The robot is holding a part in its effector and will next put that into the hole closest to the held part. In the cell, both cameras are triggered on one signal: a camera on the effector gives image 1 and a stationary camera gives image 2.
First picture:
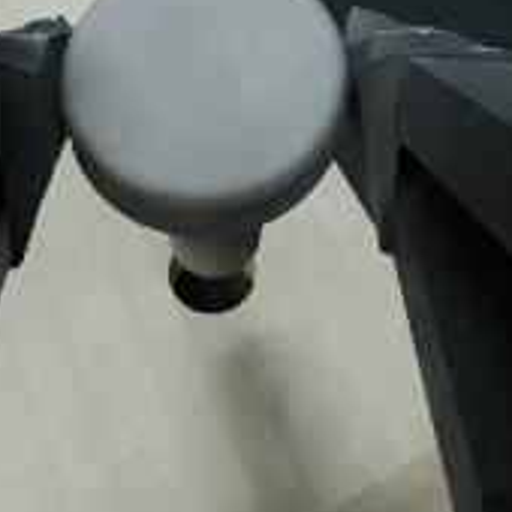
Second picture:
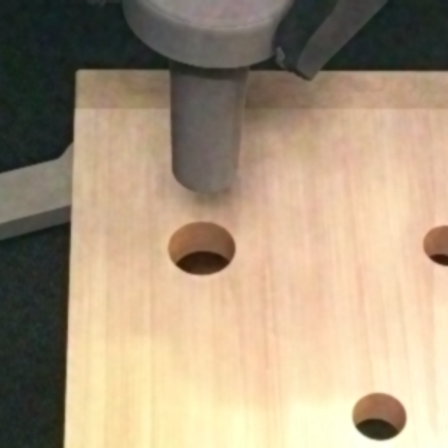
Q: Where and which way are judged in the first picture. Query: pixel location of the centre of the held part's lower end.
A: (215, 233)
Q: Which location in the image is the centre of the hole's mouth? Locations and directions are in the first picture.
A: (212, 270)
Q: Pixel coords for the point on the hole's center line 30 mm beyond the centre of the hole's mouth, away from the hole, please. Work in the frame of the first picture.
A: (213, 190)
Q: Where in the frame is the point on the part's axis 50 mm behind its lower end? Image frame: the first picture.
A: (207, 85)
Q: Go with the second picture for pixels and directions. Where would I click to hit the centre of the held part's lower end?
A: (204, 170)
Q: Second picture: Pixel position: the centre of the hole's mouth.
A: (201, 247)
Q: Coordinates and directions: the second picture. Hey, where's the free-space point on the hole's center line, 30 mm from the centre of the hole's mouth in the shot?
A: (197, 165)
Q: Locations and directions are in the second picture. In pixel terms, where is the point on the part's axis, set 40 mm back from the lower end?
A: (210, 28)
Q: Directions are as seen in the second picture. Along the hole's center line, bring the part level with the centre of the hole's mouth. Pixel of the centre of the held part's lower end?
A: (208, 234)
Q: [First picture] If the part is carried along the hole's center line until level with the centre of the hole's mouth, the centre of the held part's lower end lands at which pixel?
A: (214, 293)
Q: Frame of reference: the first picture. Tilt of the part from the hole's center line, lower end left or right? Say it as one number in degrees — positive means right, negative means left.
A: +1
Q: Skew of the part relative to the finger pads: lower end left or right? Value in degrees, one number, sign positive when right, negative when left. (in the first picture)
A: +2
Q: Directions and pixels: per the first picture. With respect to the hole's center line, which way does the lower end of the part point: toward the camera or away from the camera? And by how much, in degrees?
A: Away, 5°
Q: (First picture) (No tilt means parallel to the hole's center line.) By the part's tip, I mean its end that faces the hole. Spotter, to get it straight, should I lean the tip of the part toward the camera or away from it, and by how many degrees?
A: Toward the camera, 5°
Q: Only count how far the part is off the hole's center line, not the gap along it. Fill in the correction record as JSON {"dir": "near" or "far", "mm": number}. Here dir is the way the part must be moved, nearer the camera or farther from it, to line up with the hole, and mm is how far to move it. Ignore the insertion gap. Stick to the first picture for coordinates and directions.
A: {"dir": "far", "mm": 4.2}
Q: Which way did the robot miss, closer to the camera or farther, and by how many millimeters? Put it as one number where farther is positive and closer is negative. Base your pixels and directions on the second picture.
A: +3.9 mm
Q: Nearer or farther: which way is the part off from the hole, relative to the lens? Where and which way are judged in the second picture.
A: Farther
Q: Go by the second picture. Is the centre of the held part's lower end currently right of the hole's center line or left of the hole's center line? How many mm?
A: Right, 1.6 mm
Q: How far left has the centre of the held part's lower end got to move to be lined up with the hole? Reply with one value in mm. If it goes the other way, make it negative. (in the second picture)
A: +1.6
